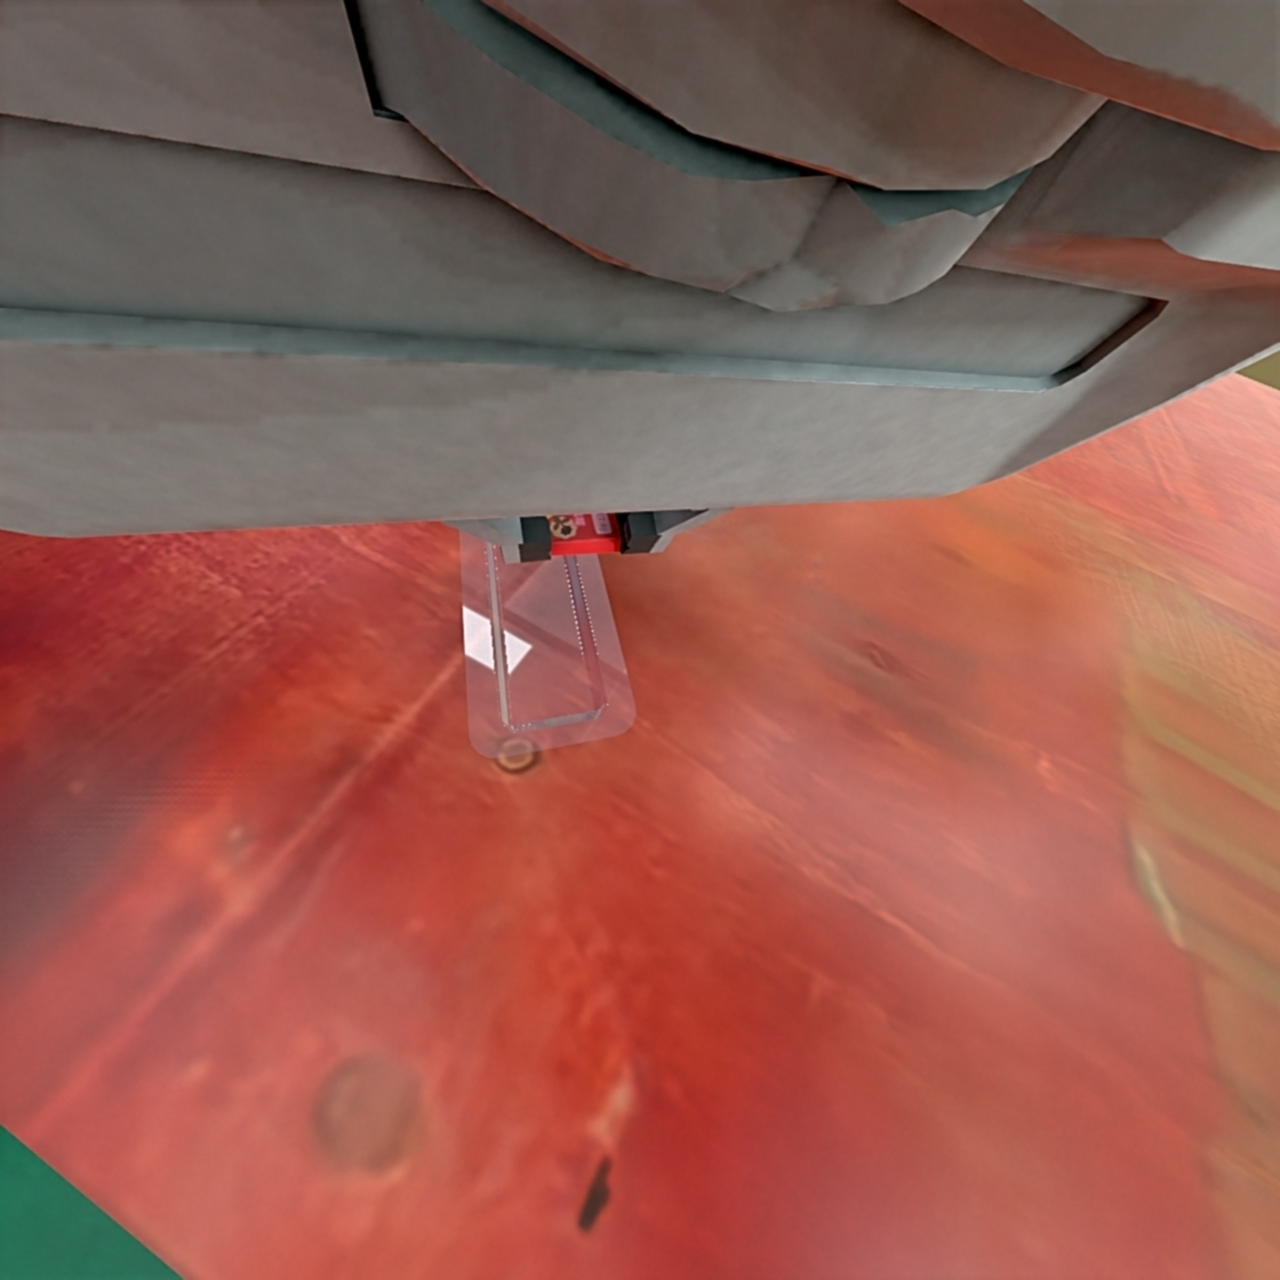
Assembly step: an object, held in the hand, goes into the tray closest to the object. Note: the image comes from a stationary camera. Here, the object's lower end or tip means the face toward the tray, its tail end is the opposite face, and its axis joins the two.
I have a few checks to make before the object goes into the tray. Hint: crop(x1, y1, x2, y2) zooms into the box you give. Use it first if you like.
crop(260, 290, 840, 870)
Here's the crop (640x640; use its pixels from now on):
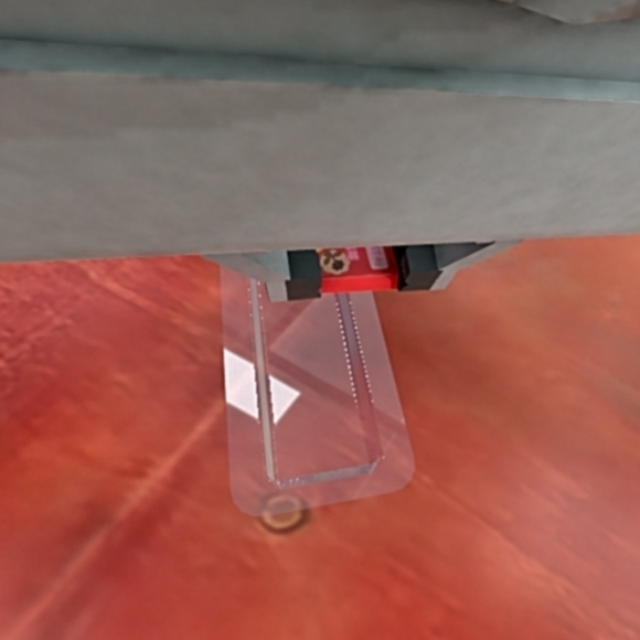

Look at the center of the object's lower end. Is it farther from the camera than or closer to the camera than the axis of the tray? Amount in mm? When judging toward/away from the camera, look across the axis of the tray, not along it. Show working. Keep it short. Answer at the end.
Lower end at [355, 269], tray at [299, 287]
Gap along the axis ≈ 5.4 mm
Pushed straight in, it lands at [354, 282]
Its miss has a component of 8.6 px farther from the camera
Scale that way ≈ 2.35 px/mm
Offset = 8.6 / 2.35 = 3.7 mm
Answer: farther, 3.7 mm

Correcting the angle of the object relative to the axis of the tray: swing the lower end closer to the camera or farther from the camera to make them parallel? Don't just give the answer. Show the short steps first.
Lower end at [355, 269]
10 mm back along its center line: [357, 248]
If it were straight, that would be at [357, 245]
The difference has a component of 2.9 px closer to the camera
At about 2.4 px/mm, that's 2.9 / 2.4 = 1.2 mm
Its tail end leans asin(1.2 / 10) = 7° that way, so its lower end points farther from the camera
Answer: closer

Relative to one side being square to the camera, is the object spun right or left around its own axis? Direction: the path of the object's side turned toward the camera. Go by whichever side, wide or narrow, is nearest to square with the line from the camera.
right

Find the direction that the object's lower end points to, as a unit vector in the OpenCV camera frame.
[-0.20, 0.40, 0.90]
